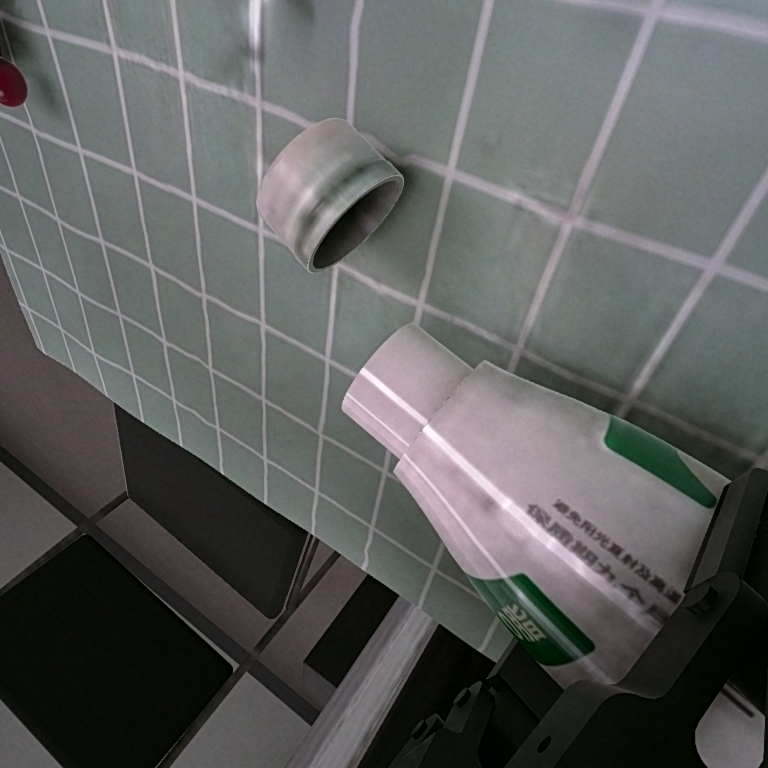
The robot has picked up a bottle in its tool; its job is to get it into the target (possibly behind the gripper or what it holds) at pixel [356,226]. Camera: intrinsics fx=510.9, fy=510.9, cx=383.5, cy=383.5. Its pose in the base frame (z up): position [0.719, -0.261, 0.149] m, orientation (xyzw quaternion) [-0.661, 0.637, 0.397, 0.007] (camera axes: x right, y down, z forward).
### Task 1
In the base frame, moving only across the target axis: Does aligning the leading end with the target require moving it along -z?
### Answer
yes
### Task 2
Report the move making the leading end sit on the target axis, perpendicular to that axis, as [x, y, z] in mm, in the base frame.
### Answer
[5.7, -5.9, -23.7]
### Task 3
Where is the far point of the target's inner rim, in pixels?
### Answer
(363, 240)
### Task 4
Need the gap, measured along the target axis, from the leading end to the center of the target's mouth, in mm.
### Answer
34.6
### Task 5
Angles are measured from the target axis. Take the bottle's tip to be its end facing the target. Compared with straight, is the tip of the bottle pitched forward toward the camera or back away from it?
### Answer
The tip is pitched back away from the camera.
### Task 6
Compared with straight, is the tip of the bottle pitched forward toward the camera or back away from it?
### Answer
The tip is pitched back away from the camera.
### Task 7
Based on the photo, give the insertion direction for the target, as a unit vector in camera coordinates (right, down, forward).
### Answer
[-0.68, -0.73, 0.02]
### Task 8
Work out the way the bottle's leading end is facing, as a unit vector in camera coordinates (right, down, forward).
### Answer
[-0.76, -0.62, 0.18]
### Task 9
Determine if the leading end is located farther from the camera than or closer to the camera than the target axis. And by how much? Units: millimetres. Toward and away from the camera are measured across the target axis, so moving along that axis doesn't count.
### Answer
12.4 mm closer
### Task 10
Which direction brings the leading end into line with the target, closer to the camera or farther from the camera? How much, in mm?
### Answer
12.4 mm farther
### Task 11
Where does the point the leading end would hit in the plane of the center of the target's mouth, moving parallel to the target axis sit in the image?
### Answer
(291, 272)
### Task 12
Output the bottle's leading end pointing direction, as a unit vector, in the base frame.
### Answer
[0.53, 0.85, -0.03]
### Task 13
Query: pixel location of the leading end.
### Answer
(379, 367)
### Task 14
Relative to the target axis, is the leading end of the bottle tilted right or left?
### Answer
left
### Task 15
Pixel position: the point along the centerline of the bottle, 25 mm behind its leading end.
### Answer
(453, 427)
